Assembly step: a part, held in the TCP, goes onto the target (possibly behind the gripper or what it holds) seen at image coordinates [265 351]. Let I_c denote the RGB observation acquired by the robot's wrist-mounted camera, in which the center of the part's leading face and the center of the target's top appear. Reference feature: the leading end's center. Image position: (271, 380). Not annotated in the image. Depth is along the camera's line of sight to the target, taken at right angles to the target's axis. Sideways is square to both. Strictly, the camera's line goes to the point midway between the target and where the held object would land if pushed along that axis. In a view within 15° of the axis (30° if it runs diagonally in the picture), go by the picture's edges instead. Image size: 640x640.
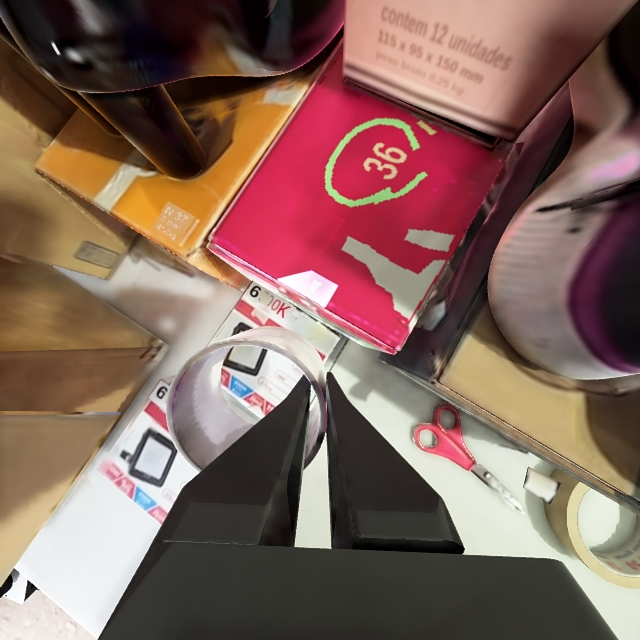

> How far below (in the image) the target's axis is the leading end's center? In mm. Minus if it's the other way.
23.4
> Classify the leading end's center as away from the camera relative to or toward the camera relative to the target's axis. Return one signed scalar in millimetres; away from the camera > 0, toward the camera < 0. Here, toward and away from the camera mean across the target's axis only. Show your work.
Leading end at (271, 380), target at (265, 351)
Gap along the axis ≈ 42.5 mm
Pushed straight on, it lands at (284, 370)
Its miss has a component of 11.4 px toward the camera
Scale that way ≈ 1.05 px/mm
Offset = 11.4 / 1.05 = 10.9 mm
=> -10.9
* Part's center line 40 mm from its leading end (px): (248, 413)
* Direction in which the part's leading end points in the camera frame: [0.02, -0.10, 0.99]
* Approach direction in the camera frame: [0.04, 0.11, 0.99]
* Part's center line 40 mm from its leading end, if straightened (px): (247, 397)
